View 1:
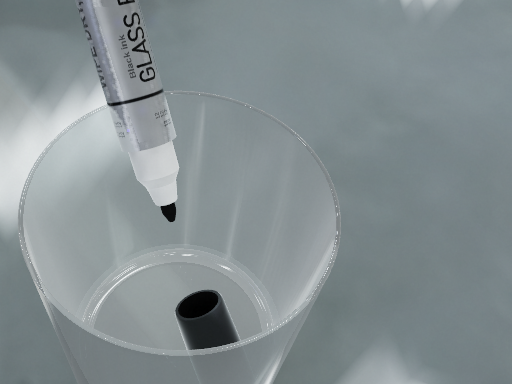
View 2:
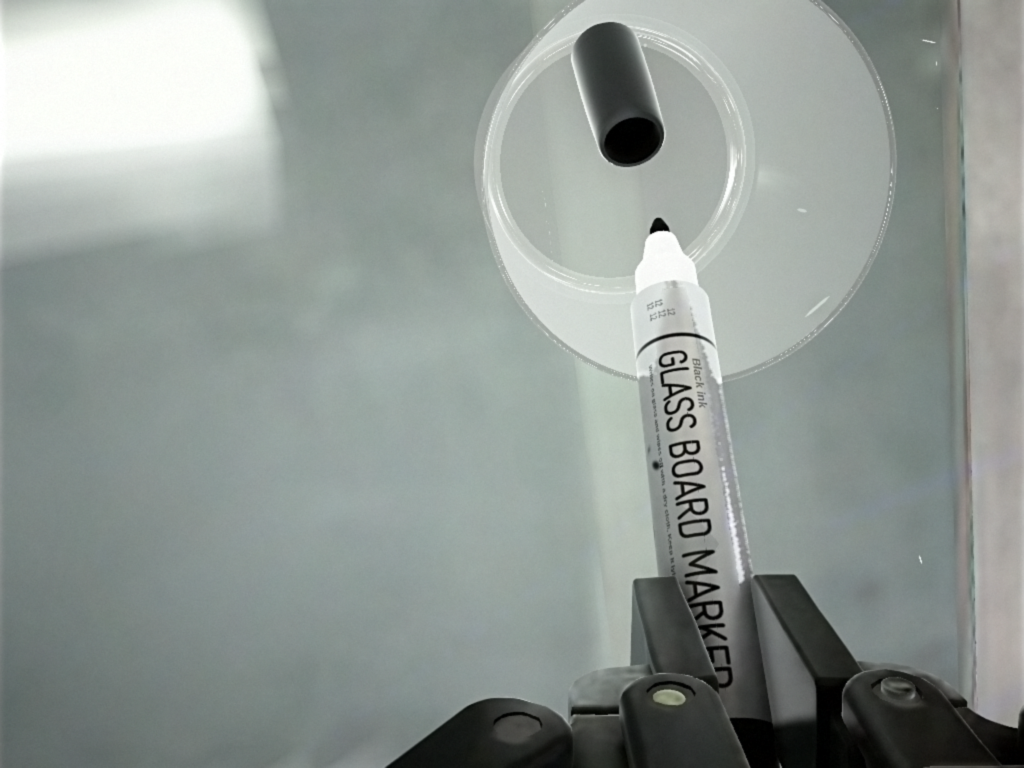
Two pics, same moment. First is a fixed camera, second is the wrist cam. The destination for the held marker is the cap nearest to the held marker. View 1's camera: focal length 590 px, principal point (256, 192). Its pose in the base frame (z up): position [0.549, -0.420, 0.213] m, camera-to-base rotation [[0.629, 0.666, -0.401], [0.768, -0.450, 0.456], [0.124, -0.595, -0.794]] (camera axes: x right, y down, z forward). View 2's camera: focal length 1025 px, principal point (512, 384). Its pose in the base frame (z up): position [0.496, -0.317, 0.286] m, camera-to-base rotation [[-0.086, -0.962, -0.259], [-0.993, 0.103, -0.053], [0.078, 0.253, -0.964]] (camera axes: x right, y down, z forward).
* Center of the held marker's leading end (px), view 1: (172, 221)
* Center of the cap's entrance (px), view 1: (198, 304)
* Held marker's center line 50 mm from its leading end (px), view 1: (122, 51)
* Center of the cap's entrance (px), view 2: (632, 141)
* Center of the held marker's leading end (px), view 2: (658, 219)
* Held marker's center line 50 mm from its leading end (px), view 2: (683, 412)
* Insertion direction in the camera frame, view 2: [-0.11, -0.77, 0.63]
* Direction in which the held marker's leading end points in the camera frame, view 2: [-0.01, -0.81, 0.58]
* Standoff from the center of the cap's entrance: 31.5 mm
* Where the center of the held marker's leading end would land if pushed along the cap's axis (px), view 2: (630, 129)
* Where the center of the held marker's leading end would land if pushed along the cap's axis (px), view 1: (204, 307)
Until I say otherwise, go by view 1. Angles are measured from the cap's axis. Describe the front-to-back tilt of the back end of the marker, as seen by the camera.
Leaning away from the camera
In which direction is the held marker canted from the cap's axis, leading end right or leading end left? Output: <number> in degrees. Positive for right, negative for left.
-4
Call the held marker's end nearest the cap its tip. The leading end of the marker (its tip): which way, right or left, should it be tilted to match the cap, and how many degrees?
Right, 4°
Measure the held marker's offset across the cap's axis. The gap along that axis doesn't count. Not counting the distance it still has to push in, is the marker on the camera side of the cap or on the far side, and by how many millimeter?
On the camera side, 2.9 mm.
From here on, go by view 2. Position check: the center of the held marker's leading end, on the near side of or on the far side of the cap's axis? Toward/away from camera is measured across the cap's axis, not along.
Near side
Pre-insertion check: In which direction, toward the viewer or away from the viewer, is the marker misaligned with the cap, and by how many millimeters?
Toward the viewer, 3.3 mm
